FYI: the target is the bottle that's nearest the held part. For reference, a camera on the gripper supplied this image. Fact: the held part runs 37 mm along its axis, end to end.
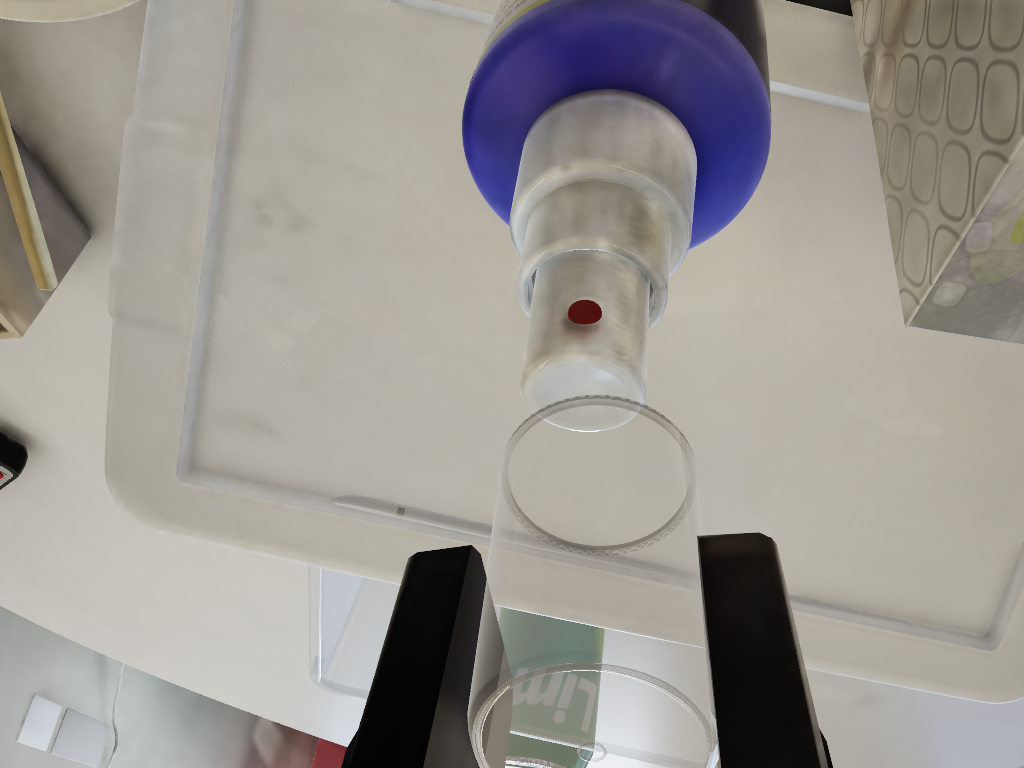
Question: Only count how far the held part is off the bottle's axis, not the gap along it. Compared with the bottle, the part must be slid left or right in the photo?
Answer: Left
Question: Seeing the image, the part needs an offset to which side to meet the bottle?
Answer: The left
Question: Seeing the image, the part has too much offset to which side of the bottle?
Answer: The right
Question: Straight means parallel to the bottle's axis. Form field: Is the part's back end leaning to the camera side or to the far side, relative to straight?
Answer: The back end leans 18.9° to the camera side.
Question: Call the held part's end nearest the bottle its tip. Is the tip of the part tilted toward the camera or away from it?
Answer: away
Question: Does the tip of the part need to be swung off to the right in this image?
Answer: Yes.
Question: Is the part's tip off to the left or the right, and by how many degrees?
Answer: The left, 2.6°
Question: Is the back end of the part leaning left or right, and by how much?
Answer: Right, 2.6°
